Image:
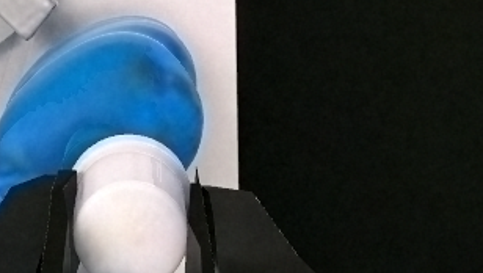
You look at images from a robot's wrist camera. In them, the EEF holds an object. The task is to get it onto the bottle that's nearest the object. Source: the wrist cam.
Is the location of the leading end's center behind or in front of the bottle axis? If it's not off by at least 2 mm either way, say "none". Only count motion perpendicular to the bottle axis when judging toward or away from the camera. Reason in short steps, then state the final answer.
Leading end at [128, 193], bottle at [98, 172]
Gap along the axis ≈ 0.9 mm
Pushed straight on, it lands at [128, 192]
Its miss has a component of 21.5 px away from the viewer
Scale that way ≈ 4.64 px/mm
Offset = 21.5 / 4.64 = 4.6 mm
=> behind

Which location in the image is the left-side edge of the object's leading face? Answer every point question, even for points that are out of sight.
[67, 196]

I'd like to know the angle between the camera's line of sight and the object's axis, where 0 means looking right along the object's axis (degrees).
19°

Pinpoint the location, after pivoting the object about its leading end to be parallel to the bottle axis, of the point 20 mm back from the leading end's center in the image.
[132, 230]

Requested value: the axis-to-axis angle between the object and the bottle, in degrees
1°
